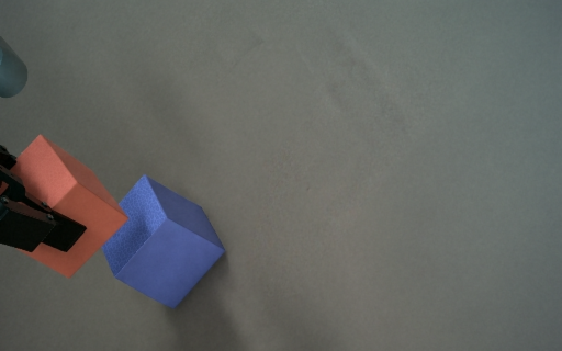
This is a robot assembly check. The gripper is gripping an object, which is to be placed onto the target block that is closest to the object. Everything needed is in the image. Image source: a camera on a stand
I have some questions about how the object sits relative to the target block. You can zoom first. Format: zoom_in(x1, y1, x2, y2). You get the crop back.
zoom_in(0, 111, 240, 351)
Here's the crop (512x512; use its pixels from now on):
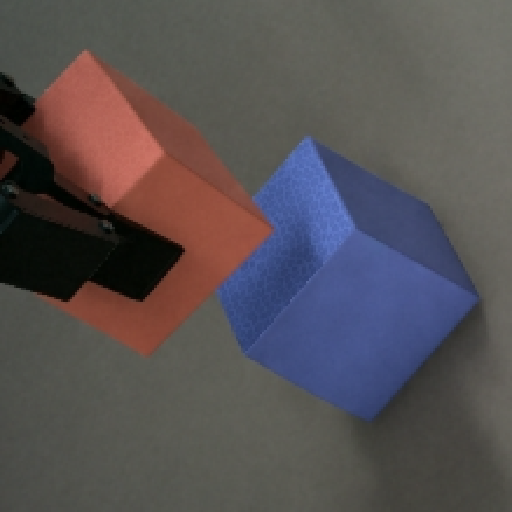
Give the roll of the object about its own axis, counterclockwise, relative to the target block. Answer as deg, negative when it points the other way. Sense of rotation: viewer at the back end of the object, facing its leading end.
5
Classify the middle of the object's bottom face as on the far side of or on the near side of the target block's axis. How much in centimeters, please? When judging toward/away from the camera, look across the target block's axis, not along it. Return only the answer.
1.36 cm to the near side
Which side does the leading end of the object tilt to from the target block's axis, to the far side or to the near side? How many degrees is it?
14° to the far side
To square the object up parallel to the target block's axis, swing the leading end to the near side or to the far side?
near side
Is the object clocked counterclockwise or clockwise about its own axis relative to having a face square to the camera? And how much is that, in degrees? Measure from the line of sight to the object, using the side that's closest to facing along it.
14° clockwise
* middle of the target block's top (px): [274, 242]
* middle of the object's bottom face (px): [172, 242]
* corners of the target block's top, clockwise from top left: [306, 132], [355, 227], [241, 356], [199, 256]
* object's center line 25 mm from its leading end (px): [125, 211]
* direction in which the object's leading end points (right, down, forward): [0.49, 0.43, 0.76]
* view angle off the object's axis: 46°
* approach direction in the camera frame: [0.68, 0.43, 0.60]
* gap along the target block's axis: 4.37 cm
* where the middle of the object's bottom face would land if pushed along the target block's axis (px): [270, 295]
